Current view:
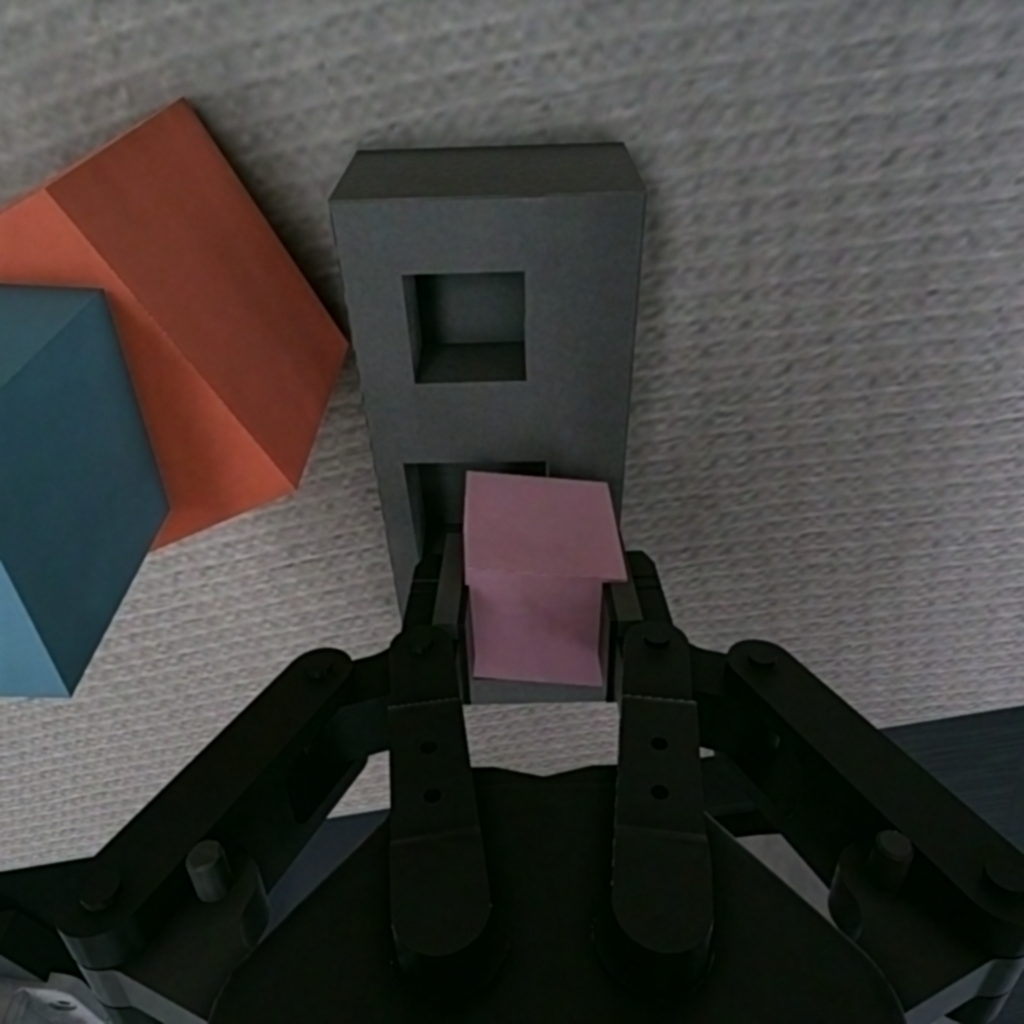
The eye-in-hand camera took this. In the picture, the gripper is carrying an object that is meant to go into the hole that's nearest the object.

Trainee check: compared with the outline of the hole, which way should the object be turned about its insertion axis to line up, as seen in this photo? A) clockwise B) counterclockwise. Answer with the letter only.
B
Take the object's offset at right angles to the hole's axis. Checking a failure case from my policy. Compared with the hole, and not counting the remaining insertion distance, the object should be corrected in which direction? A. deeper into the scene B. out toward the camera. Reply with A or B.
A
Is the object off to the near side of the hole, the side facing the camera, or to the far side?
near
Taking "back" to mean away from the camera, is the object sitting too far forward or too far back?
too far forward
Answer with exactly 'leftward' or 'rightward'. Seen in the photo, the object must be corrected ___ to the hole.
leftward
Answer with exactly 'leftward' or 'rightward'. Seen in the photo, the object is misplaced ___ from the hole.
rightward
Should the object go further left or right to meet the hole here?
left
